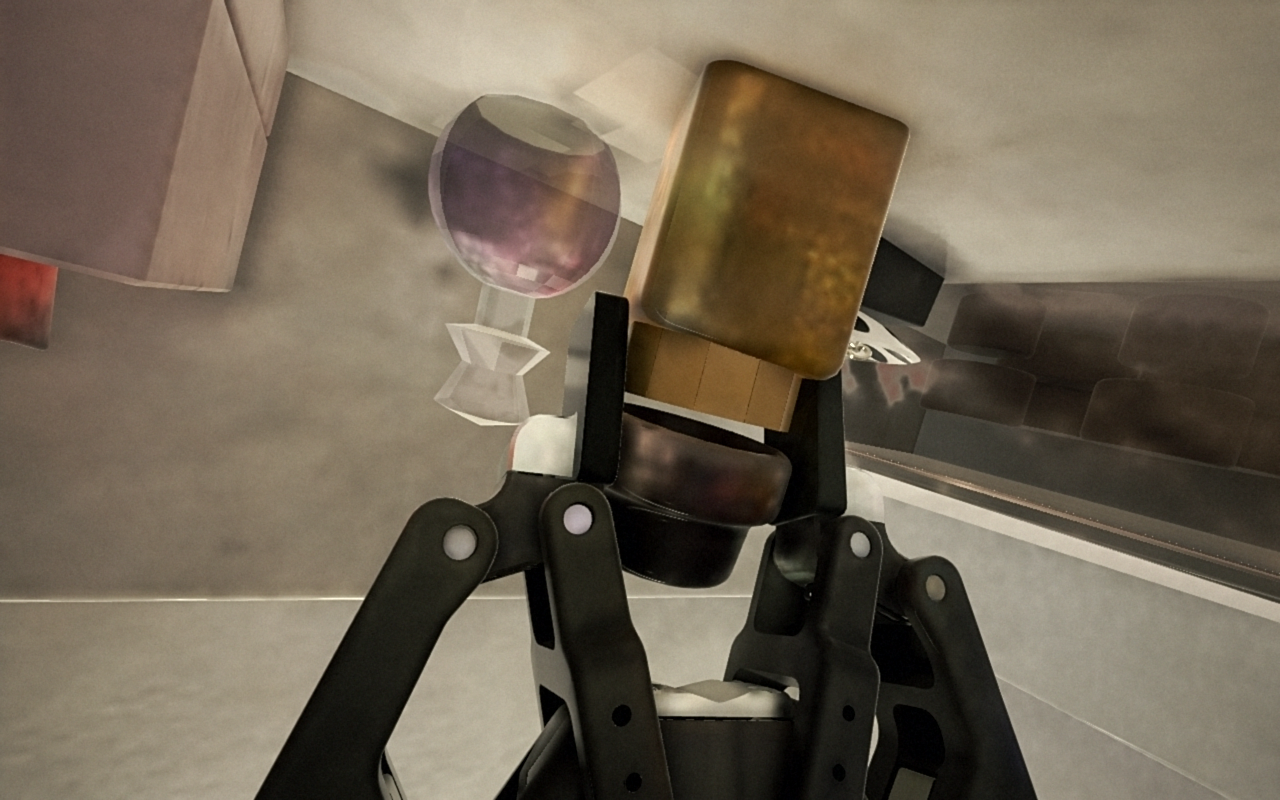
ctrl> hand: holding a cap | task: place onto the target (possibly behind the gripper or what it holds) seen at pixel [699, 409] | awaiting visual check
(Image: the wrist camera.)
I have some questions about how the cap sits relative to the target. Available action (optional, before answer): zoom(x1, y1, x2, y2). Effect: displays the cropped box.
zoom(530, 320, 820, 610)
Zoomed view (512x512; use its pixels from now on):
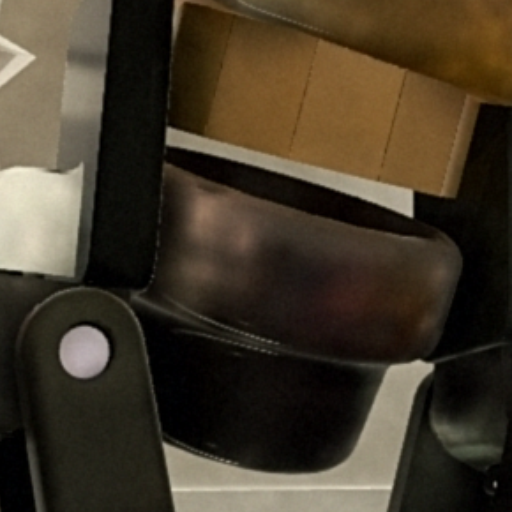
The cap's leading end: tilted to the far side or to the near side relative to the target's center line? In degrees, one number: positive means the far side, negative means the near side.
-2.6
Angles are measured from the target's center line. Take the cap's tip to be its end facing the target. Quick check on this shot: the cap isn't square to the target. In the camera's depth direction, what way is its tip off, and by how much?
Toward the camera, 2.6°
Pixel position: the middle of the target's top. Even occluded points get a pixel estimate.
(299, 158)
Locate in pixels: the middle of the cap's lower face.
(286, 186)
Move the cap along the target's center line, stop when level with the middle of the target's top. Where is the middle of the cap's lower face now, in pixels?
(294, 156)
